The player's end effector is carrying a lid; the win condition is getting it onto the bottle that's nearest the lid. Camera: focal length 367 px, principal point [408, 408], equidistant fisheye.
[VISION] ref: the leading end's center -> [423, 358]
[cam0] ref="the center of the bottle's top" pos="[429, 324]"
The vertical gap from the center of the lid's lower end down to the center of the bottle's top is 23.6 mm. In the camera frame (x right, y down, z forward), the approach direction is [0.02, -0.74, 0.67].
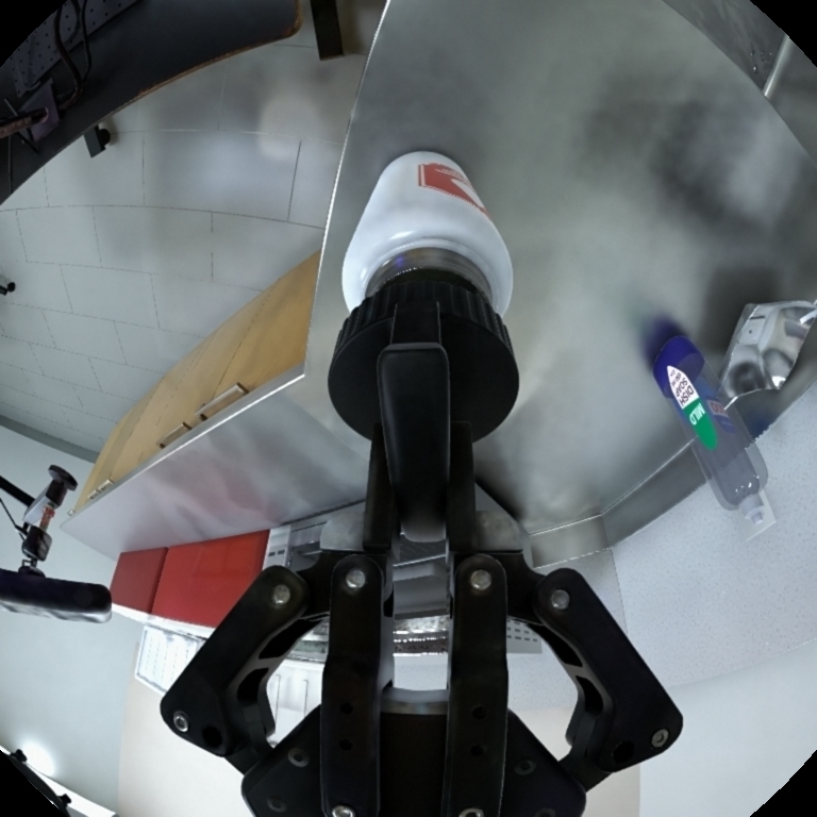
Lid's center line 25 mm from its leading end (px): [423, 404]
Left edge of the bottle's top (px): [364, 326]
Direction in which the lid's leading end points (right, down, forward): [0.03, -0.72, 0.69]
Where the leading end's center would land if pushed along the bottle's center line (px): [423, 324]
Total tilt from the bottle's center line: 1°
